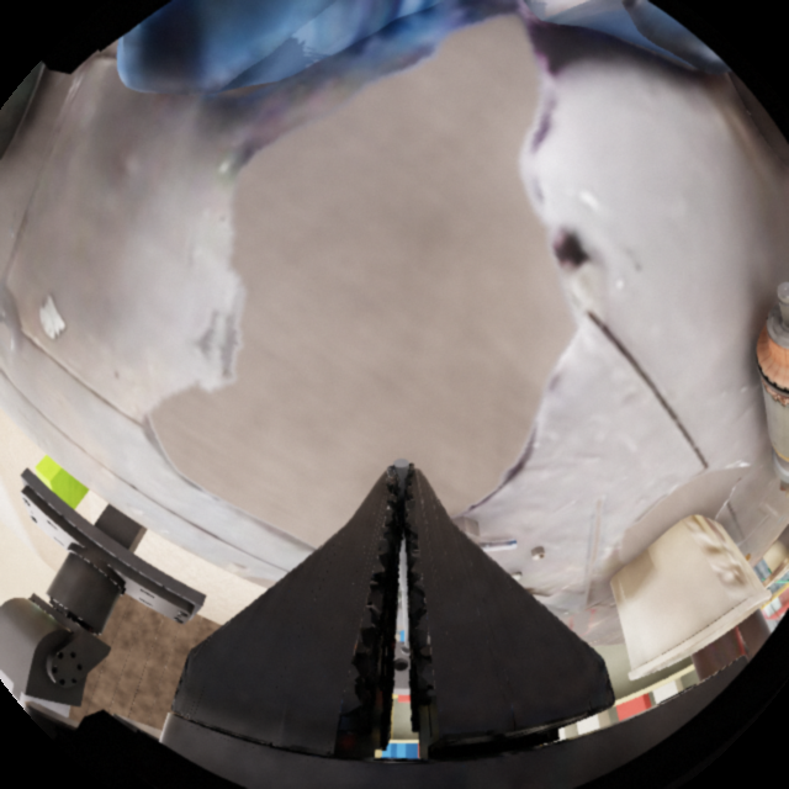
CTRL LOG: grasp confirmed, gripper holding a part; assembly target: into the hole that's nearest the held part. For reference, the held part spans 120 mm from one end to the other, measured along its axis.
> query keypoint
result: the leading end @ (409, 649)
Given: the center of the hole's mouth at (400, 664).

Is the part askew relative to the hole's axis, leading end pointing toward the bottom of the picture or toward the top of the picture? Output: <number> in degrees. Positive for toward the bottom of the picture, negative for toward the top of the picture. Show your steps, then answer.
Leading end at (409, 649)
50 mm back along its center line: (405, 604)
If it were straight, that would be at (405, 616)
The difference has a component of 12.9 px toward the top of the picture
At about 2.22 px/mm, that's 12.9 / 2.22 = 5.8 mm
Its tail end leans asin(5.8 / 50) = 7° that way, so its leading end points toward the bottom of the picture
So: 7
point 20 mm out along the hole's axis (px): (398, 656)
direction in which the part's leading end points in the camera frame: [0.06, 0.91, 0.40]

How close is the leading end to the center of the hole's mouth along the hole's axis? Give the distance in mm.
Hard to tell when looking along the axis: roughly 13 to 34 mm. A look from the side would help.
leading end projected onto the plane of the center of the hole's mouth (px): (410, 660)
